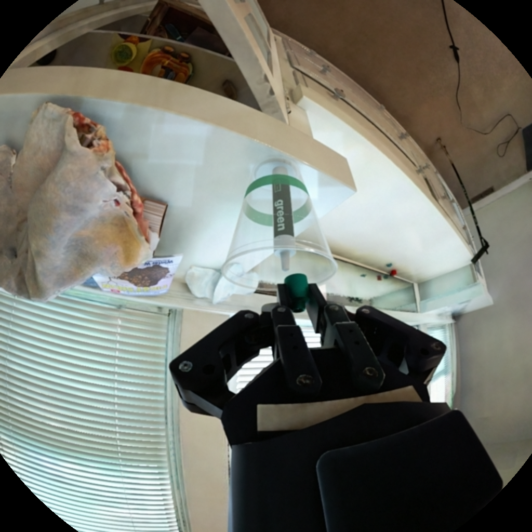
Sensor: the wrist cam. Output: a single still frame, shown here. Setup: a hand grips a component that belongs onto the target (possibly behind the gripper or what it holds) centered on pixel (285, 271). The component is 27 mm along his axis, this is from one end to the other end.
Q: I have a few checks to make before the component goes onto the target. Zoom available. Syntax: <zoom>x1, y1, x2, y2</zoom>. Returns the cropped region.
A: <zoom>240, 240, 340, 340</zoom>
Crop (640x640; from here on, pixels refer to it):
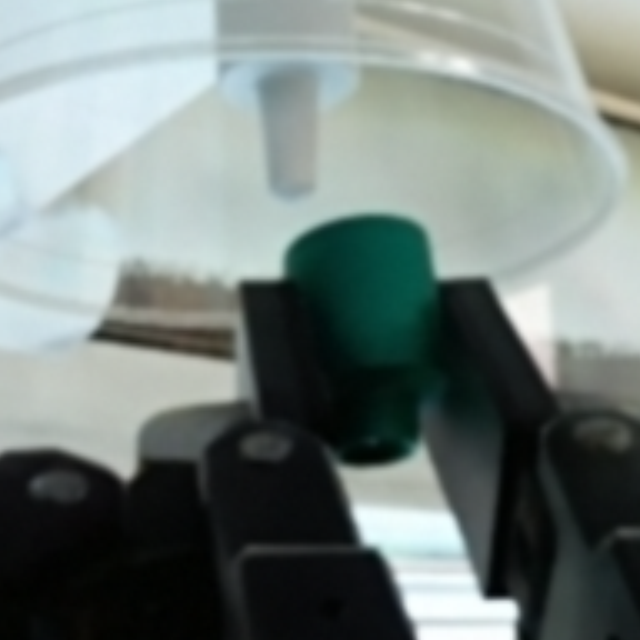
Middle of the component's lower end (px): [354, 246]
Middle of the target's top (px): [293, 201]
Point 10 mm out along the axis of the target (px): [296, 280]
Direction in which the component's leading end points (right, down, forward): [-0.02, -0.84, 0.55]
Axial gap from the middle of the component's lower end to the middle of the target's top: 5 mm
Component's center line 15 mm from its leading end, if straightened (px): [361, 365]
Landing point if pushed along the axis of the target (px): [353, 211]
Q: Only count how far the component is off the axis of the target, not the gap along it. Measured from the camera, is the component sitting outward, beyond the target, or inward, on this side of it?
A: Outward
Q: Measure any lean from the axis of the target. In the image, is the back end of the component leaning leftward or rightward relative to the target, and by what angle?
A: Rightward, 2°
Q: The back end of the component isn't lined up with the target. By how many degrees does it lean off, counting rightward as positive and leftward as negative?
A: +2°
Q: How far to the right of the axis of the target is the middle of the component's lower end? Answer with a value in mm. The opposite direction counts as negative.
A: +7
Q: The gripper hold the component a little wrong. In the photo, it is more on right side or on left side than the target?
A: Right side
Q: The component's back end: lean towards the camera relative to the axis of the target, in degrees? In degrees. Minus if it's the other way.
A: +10
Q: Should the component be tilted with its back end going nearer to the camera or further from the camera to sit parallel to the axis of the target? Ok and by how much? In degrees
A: 10° further
